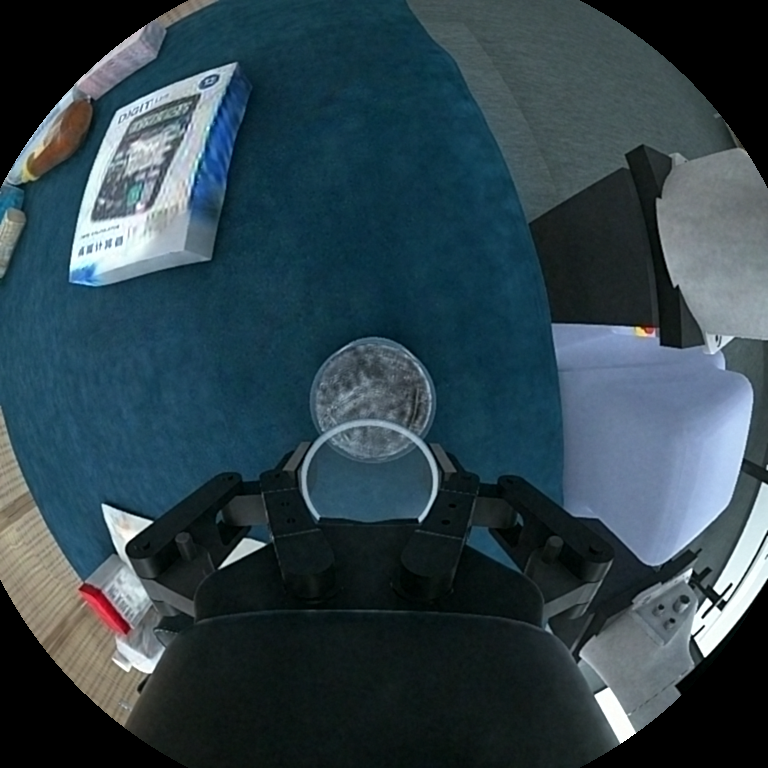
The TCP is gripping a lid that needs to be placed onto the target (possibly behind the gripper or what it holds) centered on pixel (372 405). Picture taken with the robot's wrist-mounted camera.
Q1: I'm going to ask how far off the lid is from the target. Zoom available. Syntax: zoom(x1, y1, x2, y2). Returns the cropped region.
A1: zoom(160, 250, 520, 610)
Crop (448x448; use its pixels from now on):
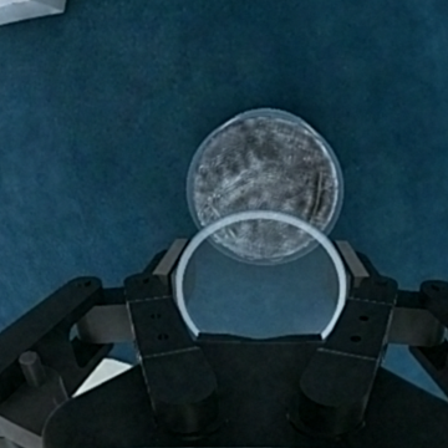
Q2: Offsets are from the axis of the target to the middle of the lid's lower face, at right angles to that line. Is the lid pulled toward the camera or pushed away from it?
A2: pushed
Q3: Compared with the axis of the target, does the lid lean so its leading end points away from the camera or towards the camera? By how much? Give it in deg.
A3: Away, 5 degrees
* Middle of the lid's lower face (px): (261, 286)
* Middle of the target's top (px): (264, 193)
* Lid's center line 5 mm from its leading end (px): (260, 292)
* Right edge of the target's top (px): (344, 198)
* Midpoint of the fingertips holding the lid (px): (261, 264)
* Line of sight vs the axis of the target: 15 degrees
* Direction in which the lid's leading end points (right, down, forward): [-0.03, -0.11, 0.99]
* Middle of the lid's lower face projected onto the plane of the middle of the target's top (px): (261, 271)
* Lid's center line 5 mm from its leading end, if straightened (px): (260, 293)
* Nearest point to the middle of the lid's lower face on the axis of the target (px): (263, 202)
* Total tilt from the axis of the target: 5 degrees
